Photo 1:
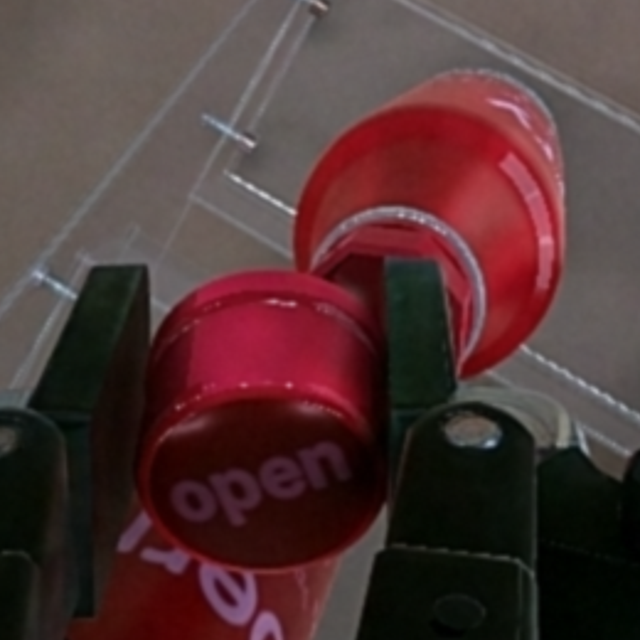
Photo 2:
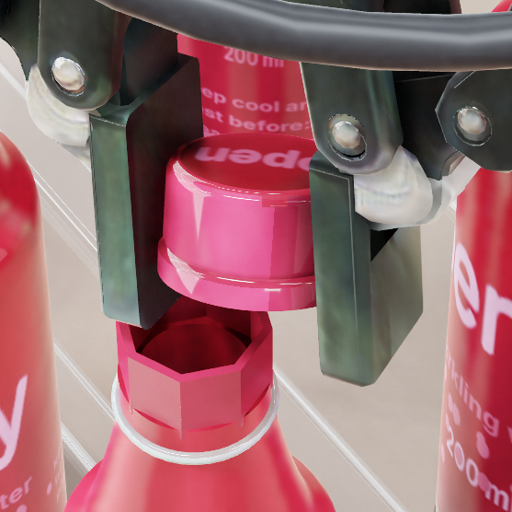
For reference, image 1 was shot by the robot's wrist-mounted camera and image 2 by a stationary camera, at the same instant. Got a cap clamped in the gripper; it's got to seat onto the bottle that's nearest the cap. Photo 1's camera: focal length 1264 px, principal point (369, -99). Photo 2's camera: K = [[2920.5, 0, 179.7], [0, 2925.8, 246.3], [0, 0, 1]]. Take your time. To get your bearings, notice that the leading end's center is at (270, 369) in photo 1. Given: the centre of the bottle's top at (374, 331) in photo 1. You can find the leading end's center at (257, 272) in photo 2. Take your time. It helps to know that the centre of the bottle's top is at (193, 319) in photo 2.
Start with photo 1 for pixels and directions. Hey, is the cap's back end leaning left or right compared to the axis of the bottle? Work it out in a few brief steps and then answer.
Leading end at (270, 369)
10 mm back along its center line: (266, 433)
If it were straight, that would be at (250, 394)
The difference has a component of 13.6 px right
At about 8.7 px/mm, that's 13.6 / 8.7 = 1.6 mm
Its back end leans asin(1.6 / 10) = 9° that way, so its leading end points left
Answer: Right

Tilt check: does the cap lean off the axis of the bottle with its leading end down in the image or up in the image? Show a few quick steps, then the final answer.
Leading end at (270, 369)
10 mm back along its center line: (266, 433)
If it were straight, that would be at (250, 394)
The difference has a component of 41.4 px down in the image
At about 9.18 px/mm, that's 41.4 / 9.18 = 4.5 mm
Its back end leans asin(4.5 / 10) = 27° that way, so its leading end points up in the image
Answer: Up

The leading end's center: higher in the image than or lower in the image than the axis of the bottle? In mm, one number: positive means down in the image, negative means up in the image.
+0.9

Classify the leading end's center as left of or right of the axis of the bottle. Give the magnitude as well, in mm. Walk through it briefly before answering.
Leading end at (270, 369), bottle at (374, 331)
Gap along the axis ≈ 15.7 mm
Pushed straight on, it lands at (297, 335)
Its miss has a component of 77.2 px left
Scale that way ≈ 7.5 px/mm
Offset = 77.2 / 7.5 = 10.3 mm
Answer: Left, 10.3 mm
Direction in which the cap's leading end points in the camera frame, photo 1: [-0.02, -0.37, 0.93]
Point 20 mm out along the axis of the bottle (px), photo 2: (190, 233)
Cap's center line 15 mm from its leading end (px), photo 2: (262, 176)
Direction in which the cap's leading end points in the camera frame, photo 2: [-0.05, 0.93, 0.37]
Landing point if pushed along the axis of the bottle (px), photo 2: (257, 339)
